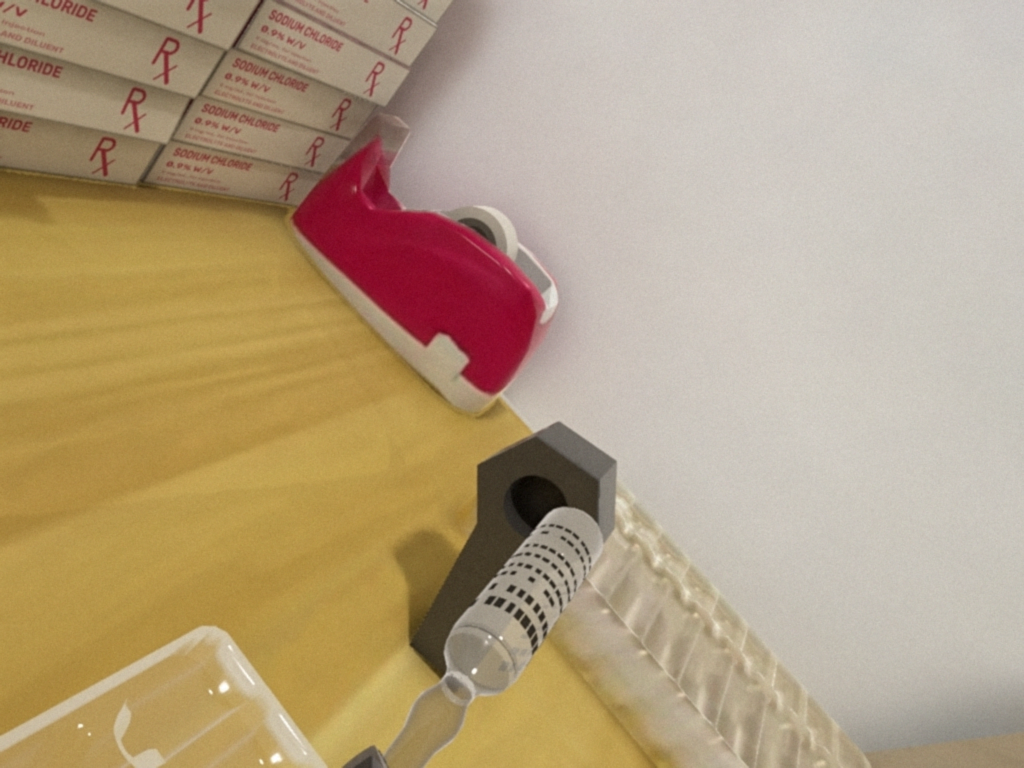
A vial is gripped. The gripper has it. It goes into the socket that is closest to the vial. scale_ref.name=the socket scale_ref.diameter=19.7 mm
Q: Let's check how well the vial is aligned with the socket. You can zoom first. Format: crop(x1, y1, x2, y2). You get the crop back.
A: crop(400, 400, 730, 730)
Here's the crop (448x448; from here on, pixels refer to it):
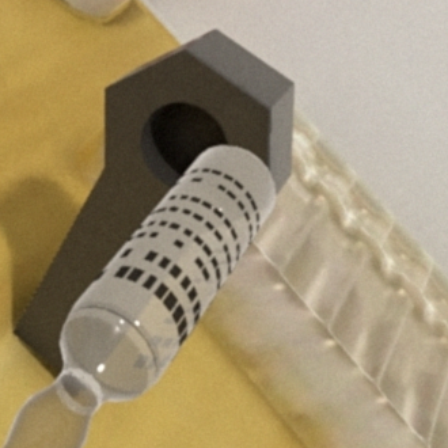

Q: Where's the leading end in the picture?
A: (237, 181)

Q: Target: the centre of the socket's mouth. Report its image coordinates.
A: (183, 147)

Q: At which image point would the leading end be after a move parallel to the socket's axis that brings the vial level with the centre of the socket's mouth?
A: (247, 168)

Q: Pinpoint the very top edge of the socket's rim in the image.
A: (184, 102)

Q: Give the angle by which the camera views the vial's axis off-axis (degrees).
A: 40 degrees

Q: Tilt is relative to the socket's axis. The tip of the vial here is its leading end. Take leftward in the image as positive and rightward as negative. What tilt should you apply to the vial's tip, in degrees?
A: 7°

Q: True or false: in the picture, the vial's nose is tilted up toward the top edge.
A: True

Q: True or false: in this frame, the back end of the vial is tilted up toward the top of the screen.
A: False

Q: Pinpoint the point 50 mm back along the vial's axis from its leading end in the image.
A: (115, 342)

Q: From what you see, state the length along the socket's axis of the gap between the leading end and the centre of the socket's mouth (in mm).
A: 8 mm

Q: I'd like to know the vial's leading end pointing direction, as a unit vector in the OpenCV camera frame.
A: [0.46, -0.36, 0.81]

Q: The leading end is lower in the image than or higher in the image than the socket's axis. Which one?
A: Lower
